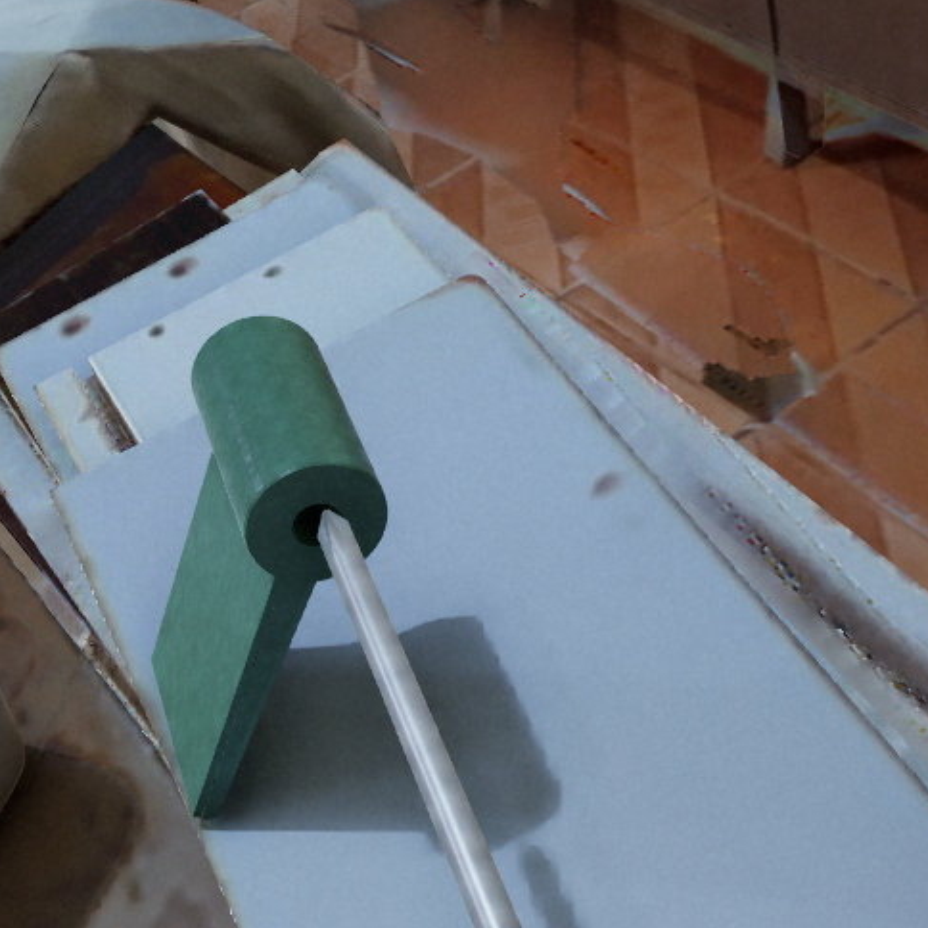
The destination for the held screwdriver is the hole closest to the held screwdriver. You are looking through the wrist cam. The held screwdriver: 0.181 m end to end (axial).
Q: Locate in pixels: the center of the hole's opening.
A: [317, 525]
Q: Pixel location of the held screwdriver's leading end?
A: [324, 510]
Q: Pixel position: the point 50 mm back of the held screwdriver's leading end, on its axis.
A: [422, 746]
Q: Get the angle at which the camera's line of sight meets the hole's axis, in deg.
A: 40°
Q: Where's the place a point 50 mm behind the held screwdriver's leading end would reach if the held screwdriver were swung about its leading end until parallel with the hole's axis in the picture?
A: [422, 750]
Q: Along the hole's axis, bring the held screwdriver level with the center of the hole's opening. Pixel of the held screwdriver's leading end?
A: [319, 496]
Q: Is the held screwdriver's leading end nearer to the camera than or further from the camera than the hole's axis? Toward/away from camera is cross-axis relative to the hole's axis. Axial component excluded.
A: Nearer
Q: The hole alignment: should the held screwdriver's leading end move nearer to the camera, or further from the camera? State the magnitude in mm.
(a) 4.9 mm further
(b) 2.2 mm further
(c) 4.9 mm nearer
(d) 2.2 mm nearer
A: a
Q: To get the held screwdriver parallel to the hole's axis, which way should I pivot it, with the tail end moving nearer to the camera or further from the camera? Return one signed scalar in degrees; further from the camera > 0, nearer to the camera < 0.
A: 1
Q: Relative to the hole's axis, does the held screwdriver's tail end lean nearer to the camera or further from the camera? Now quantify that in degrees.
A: Nearer, 1°
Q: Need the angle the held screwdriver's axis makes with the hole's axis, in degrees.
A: 1°
